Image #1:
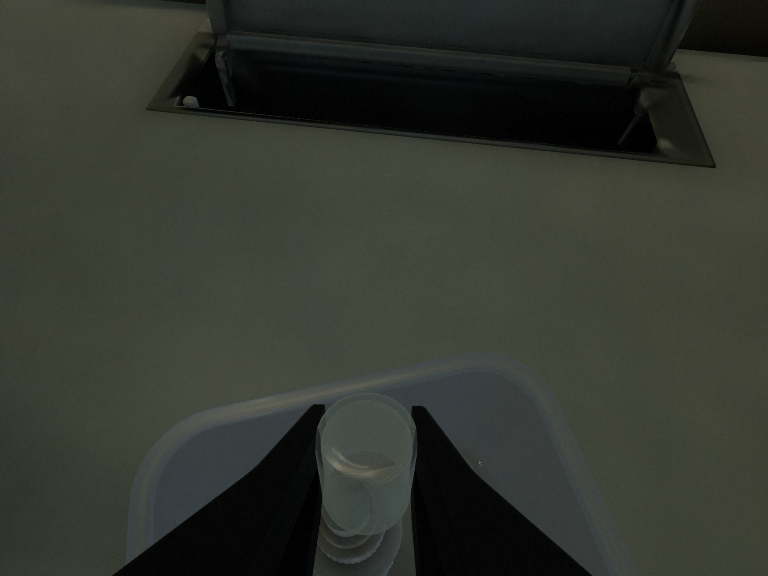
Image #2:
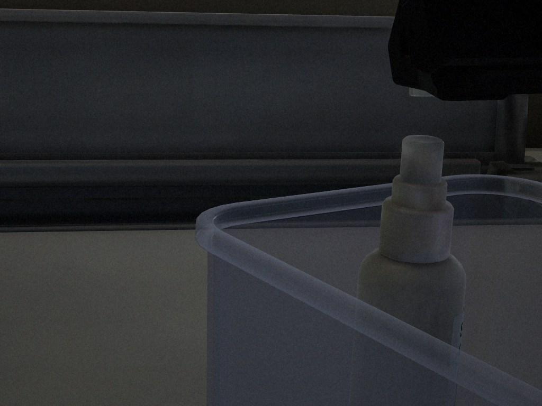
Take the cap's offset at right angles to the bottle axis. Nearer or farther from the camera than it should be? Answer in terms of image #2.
farther

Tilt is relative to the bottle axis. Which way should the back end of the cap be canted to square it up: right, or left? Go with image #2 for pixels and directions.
It should be canted right.

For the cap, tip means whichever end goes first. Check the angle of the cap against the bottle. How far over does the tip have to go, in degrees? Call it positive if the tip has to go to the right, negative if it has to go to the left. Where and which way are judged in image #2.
-5.0°

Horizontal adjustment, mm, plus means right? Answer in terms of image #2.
-4.9 mm

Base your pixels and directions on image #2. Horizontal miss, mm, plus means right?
4.9 mm

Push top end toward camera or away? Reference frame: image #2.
toward
